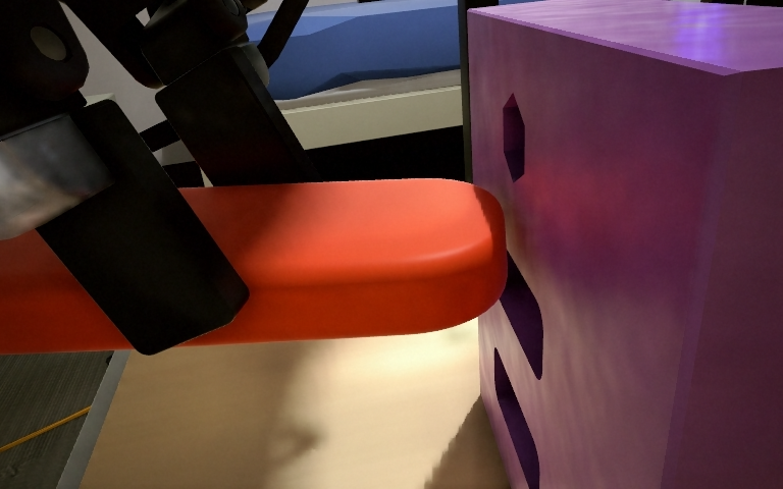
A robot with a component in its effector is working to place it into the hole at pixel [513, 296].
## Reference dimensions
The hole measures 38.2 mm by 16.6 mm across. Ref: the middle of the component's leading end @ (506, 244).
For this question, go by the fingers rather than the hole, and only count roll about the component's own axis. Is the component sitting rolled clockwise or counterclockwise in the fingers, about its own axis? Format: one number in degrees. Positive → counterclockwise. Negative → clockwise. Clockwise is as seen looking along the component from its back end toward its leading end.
-2.5

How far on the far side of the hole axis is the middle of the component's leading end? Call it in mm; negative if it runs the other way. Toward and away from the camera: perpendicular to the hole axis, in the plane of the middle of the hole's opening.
-10.1

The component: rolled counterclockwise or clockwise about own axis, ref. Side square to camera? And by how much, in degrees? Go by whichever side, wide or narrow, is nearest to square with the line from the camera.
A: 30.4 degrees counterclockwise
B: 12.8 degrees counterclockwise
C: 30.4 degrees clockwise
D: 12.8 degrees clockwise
C

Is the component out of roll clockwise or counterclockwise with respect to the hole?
clockwise

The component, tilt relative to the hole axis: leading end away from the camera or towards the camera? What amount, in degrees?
11.7 degrees towards

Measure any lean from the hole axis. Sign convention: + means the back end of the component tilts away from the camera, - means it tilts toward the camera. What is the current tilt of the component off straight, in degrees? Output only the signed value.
+11.7

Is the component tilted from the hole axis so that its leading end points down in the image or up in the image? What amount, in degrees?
4.6 degrees down

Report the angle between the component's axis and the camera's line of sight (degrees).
89.1

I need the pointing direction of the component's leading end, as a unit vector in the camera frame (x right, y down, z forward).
[0.98, -0.05, -0.19]

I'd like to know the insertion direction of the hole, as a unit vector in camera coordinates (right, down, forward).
[0.99, -0.12, 0.02]

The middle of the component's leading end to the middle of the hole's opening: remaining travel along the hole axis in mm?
2.3 mm

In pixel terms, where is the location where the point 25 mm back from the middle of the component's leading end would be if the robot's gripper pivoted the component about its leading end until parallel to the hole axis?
(373, 259)

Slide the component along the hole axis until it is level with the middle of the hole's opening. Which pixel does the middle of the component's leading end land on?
(518, 242)
